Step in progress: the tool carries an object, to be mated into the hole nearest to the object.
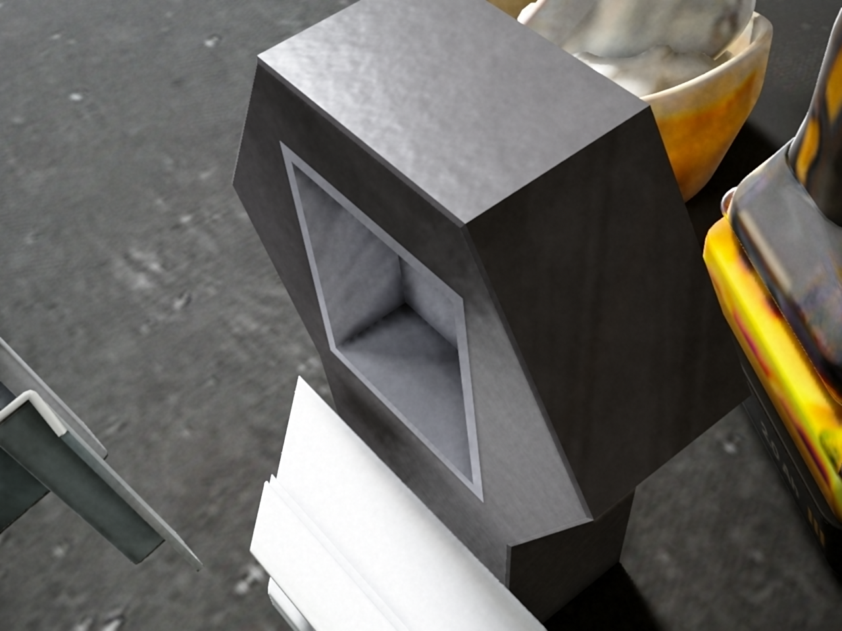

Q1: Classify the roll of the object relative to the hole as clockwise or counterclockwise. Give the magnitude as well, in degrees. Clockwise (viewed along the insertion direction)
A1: 1 degree clockwise
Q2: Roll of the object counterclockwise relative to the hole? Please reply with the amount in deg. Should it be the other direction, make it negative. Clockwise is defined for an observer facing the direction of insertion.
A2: -1
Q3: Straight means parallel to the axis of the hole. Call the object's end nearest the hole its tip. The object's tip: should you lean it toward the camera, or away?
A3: away
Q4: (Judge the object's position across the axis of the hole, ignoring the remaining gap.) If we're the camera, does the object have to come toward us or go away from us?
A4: away from us
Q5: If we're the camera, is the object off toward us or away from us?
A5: toward us
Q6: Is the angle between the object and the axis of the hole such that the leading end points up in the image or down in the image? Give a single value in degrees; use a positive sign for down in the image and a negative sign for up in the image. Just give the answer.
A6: -8
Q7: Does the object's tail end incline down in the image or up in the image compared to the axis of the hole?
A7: Down
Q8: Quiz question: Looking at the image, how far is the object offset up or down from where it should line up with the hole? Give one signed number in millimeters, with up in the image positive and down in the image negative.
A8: +17.3 mm
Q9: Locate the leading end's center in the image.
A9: [75, 423]
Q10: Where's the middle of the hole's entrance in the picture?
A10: [385, 328]
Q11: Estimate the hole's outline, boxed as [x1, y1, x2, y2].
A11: [291, 161, 473, 484]
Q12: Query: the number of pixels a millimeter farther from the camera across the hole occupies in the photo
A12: 1.5
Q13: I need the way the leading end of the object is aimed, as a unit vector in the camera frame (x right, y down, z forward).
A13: [0.73, -0.64, 0.23]
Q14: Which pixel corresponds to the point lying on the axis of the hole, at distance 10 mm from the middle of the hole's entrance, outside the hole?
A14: [347, 354]
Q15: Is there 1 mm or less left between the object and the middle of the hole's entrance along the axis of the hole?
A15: No
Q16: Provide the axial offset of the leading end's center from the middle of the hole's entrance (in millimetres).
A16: 62.9
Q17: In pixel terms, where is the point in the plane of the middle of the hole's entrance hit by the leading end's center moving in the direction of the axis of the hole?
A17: [349, 251]
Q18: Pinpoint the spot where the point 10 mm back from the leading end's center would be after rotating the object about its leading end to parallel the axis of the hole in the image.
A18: [26, 454]
